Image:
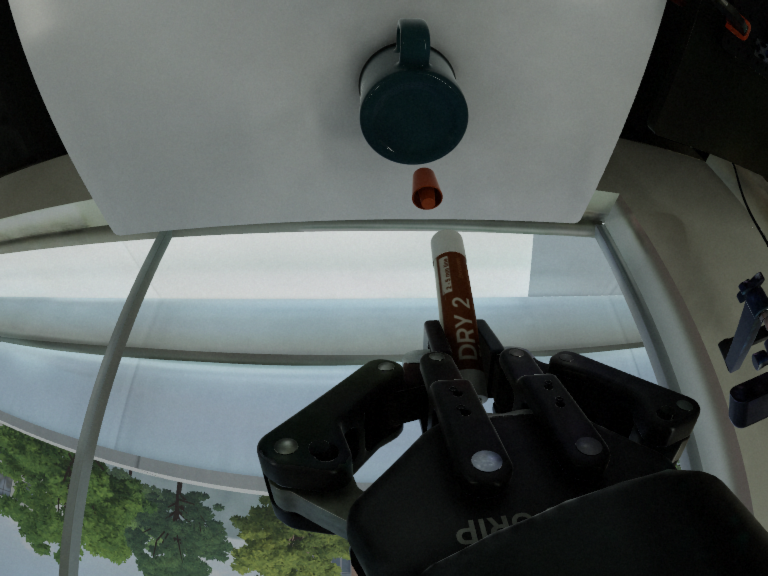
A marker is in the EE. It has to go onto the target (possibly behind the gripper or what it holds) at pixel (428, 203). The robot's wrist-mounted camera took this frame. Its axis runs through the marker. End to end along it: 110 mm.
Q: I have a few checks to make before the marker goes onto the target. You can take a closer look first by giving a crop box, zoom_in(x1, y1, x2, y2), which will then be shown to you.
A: zoom_in(380, 170, 500, 290)
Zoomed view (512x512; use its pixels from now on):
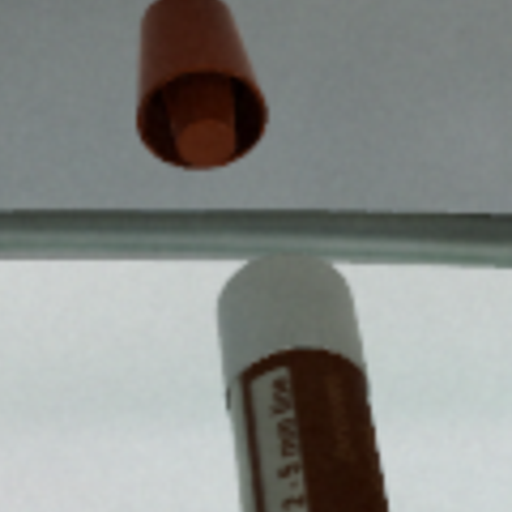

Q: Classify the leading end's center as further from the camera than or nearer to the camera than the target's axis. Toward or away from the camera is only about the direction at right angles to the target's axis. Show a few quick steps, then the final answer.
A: Leading end at (283, 299), target at (206, 144)
Gap along the axis ≈ 28.5 mm
Pushed straight on, it lands at (255, 157)
Its miss has a component of 20.6 px further from the camera
Scale that way ≈ 5.43 px/mm
Offset = 20.6 / 5.43 = 3.8 mm
Answer: Further

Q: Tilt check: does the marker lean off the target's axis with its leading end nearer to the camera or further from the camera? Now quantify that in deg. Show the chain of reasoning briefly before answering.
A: Leading end at (283, 299)
30 mm back along its center line: (312, 483)
If it were straight, that would be at (316, 484)
The difference has a component of 1.8 px nearer to the camera
At about 5.24 px/mm, that's 1.8 / 5.24 = 0.3 mm
Its back end leans asin(0.3 / 30) = 1° that way, so its leading end points further from the camera
Answer: Further, 1°

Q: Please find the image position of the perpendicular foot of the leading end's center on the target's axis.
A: (229, 287)
